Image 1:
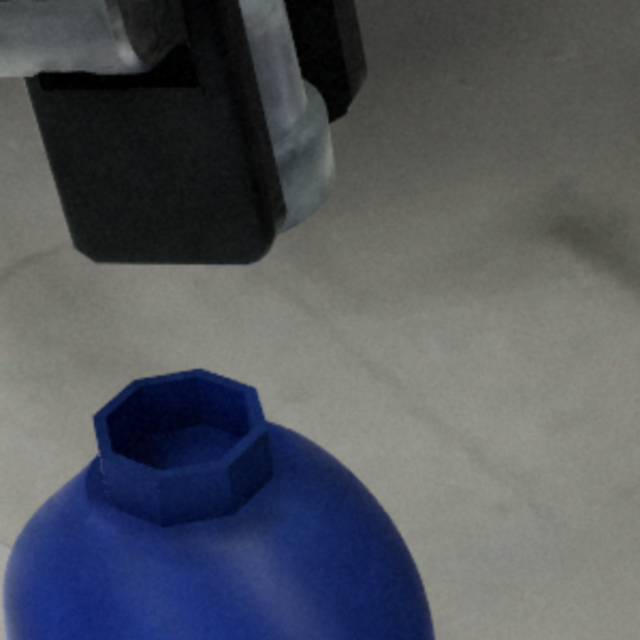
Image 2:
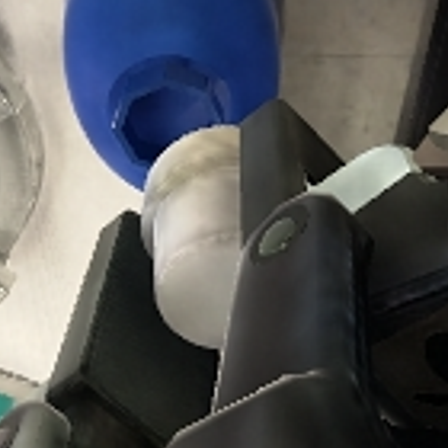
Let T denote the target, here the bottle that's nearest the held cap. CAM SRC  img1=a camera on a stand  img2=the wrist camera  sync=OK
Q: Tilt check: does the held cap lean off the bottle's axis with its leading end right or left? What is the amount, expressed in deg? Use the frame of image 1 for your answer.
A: right, 1 deg
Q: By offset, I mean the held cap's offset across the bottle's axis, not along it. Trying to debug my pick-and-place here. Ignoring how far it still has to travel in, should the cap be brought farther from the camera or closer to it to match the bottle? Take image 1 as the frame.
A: Closer
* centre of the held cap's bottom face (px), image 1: (218, 192)
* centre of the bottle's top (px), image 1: (178, 421)
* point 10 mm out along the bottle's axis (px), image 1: (166, 348)
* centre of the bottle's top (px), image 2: (168, 129)
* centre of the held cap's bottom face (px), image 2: (226, 197)
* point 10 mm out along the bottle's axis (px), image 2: (166, 158)
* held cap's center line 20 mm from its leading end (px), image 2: (230, 281)
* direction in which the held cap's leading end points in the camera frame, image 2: [-0.04, -0.54, 0.84]
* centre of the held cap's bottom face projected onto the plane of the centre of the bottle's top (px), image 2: (223, 118)
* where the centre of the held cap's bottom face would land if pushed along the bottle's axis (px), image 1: (245, 379)
